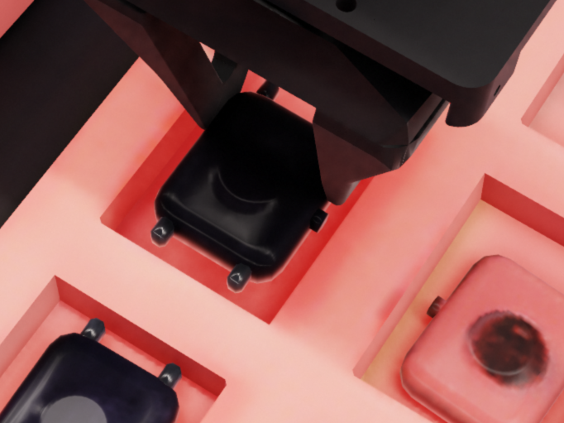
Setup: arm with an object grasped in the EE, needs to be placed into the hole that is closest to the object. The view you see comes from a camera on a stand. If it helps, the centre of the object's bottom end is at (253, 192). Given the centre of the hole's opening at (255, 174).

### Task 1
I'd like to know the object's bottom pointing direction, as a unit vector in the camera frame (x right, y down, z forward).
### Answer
[-0.09, 0.48, 0.88]
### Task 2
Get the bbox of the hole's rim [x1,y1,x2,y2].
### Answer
[96, 33, 408, 327]
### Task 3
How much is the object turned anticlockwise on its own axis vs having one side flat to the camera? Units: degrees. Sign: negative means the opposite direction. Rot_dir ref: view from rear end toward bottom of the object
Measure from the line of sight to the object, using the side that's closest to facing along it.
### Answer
-31
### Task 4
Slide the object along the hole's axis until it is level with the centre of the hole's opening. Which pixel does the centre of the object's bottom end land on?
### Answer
(253, 194)
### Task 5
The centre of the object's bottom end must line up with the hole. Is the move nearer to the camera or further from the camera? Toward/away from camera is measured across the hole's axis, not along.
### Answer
Further
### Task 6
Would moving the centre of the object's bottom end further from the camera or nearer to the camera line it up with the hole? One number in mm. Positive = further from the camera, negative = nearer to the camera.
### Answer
5.2
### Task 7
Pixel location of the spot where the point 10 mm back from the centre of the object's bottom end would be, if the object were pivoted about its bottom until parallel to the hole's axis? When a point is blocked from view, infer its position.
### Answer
(253, 173)
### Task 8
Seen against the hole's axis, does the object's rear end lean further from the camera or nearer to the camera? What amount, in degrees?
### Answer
Further, 1 deg
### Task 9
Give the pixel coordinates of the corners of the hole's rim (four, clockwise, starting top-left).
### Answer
(244, 33), (408, 130), (268, 327), (96, 221)
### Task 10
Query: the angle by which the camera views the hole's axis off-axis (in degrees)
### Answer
26 deg
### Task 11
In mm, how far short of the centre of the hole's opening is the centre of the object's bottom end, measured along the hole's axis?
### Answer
1.1 mm
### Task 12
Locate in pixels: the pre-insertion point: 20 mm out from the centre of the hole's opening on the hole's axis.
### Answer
(256, 136)
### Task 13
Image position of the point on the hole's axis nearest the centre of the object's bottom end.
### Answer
(255, 172)
